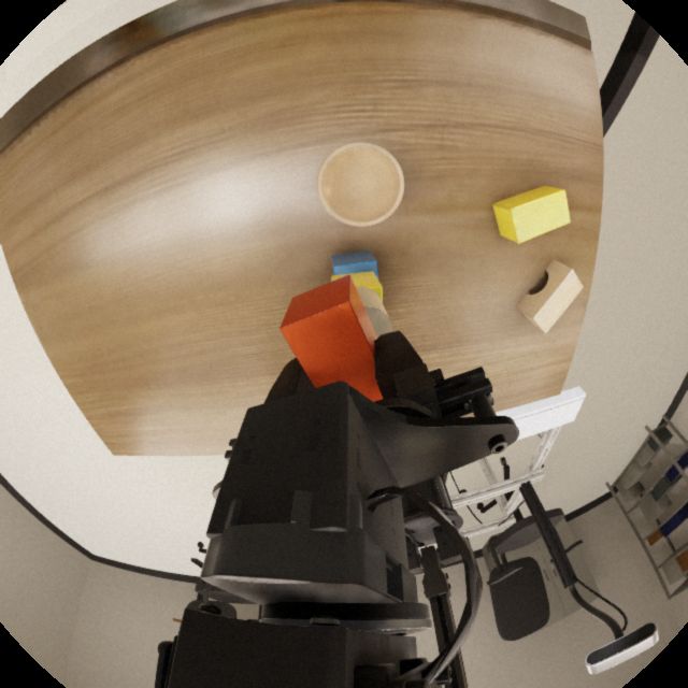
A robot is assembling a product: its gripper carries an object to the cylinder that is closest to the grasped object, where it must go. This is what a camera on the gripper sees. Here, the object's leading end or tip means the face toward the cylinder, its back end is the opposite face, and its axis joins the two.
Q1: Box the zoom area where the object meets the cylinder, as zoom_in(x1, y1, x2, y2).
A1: zoom_in(260, 260, 430, 430)
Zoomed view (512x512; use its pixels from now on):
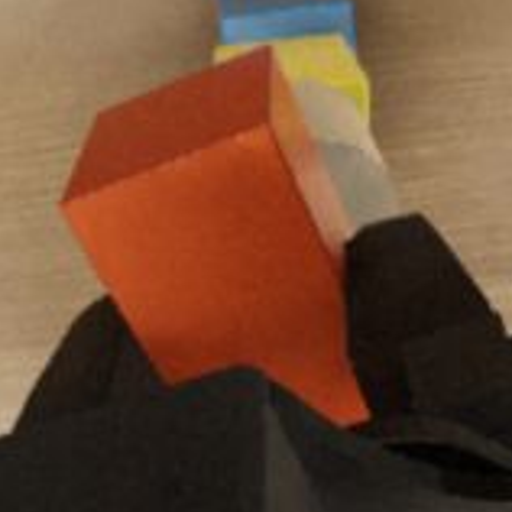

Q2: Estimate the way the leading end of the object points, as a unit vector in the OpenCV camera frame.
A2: [0.01, -0.53, 0.85]

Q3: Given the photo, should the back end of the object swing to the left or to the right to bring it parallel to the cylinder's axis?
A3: Right

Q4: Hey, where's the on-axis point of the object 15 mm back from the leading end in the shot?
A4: (258, 290)

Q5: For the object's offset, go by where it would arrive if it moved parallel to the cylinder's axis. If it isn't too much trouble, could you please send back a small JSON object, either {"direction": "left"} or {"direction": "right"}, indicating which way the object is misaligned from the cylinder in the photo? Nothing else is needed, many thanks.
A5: {"direction": "left"}

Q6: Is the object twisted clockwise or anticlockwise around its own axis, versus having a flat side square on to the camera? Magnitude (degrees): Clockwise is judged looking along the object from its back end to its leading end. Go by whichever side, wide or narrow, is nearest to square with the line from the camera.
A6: 23° anticlockwise

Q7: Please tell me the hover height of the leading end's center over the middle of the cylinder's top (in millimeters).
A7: 9.0

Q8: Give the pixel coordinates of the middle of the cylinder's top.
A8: (315, 218)

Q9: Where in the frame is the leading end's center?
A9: (259, 239)

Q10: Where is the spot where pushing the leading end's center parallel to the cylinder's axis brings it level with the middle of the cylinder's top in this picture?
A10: (254, 212)

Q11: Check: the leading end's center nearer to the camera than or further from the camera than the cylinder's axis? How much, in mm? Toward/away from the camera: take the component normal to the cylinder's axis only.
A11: 4.0 mm nearer

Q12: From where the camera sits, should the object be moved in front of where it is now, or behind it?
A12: behind

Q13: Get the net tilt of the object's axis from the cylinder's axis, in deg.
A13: 6
